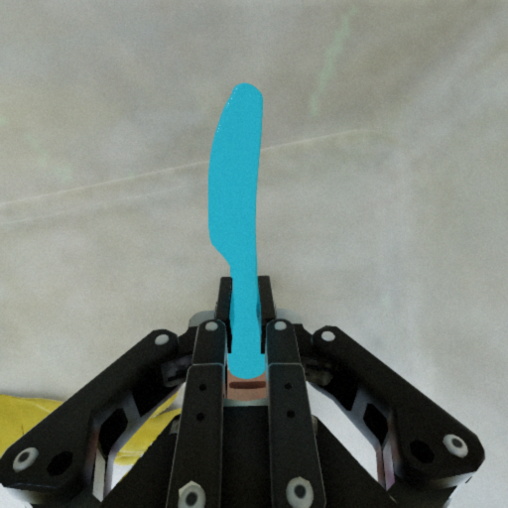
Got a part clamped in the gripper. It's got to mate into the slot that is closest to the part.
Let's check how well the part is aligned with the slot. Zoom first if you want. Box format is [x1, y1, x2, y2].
[150, 260, 330, 440]
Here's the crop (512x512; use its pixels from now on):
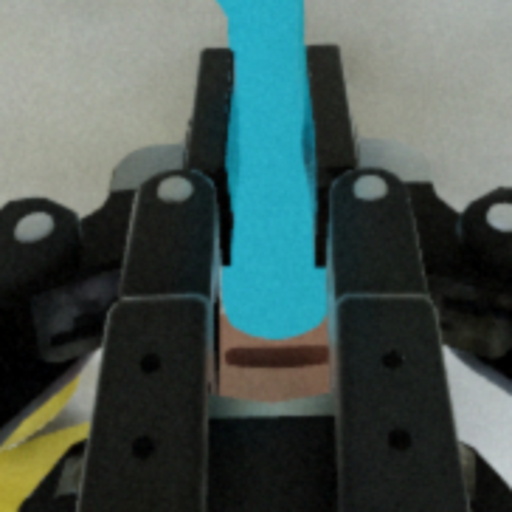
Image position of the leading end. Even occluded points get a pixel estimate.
(277, 332)
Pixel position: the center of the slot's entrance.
(280, 357)
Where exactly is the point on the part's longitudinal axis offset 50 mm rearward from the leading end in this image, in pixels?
(271, 181)
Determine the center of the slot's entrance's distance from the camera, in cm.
21.2 cm
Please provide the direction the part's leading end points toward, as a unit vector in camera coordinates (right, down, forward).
[0.01, 0.87, 0.50]
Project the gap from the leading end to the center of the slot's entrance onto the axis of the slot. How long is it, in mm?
4.7 mm
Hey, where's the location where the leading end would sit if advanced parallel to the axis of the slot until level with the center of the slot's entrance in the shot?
(277, 347)
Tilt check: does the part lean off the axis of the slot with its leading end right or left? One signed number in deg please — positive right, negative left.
0
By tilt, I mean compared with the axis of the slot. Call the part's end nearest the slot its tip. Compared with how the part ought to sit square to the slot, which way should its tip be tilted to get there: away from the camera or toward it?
Toward it
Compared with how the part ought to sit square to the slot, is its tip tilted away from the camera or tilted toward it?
Away from the camera
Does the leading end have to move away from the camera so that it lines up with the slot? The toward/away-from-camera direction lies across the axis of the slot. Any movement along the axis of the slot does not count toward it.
no
